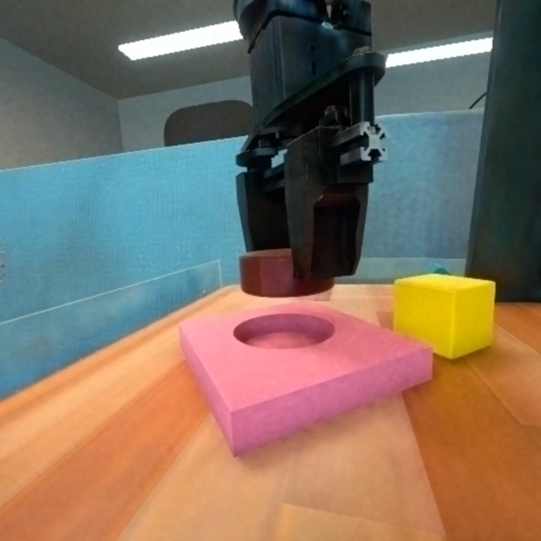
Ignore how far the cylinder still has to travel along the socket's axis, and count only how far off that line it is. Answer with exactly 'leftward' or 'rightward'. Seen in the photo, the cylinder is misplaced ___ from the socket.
rightward
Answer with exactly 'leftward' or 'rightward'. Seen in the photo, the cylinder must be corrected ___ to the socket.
leftward
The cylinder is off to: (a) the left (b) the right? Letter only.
b
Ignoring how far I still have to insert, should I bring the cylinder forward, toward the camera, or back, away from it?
I should bring it forward.
